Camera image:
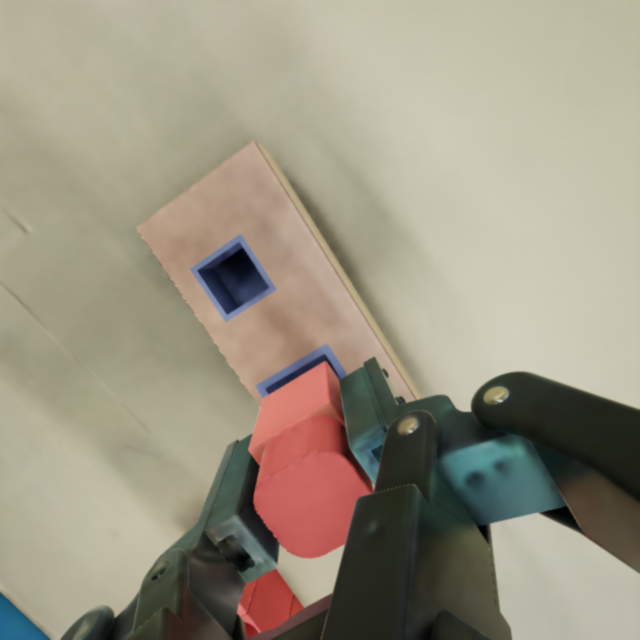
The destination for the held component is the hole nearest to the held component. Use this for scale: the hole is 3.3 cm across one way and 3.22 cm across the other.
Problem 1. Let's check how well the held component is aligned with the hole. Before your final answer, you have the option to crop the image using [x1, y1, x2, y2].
[170, 370, 410, 610]
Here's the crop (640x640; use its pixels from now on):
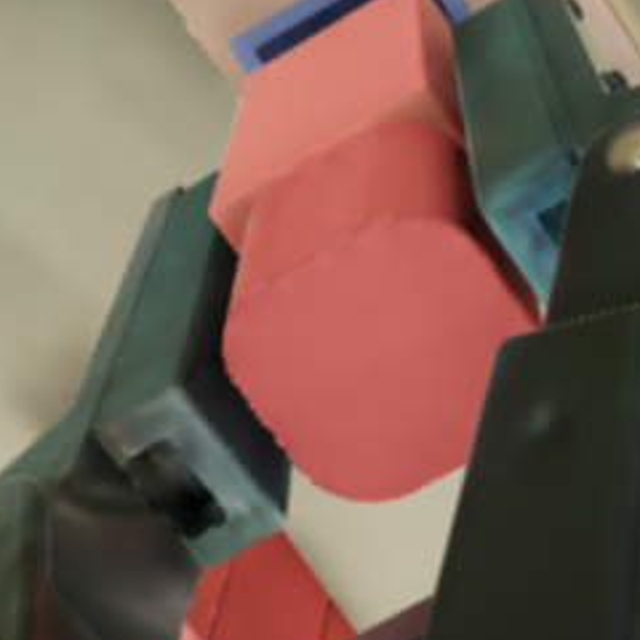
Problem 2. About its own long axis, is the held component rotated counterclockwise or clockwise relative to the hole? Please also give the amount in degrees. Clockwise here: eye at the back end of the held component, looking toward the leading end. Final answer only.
clockwise, 1°
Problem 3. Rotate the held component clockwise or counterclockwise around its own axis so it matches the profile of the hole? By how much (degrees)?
counterclockwise, 1°
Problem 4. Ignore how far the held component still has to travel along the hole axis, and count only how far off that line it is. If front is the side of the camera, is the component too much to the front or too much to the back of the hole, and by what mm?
Too much to the front, 1.9 mm.
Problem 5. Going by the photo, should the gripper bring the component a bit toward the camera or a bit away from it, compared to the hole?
A bit away from the camera, 1.9 mm.
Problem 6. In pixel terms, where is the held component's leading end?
(384, 106)
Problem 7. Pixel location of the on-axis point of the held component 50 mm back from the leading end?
(388, 311)
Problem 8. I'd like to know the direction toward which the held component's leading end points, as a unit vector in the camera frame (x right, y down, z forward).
[-0.02, -0.22, 0.98]
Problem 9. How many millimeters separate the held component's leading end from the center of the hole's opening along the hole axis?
12.1 mm
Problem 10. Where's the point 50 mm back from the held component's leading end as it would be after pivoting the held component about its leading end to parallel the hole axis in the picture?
(332, 304)
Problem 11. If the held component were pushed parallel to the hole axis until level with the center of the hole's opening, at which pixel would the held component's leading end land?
(393, 75)
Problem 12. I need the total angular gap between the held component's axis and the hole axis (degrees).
7°
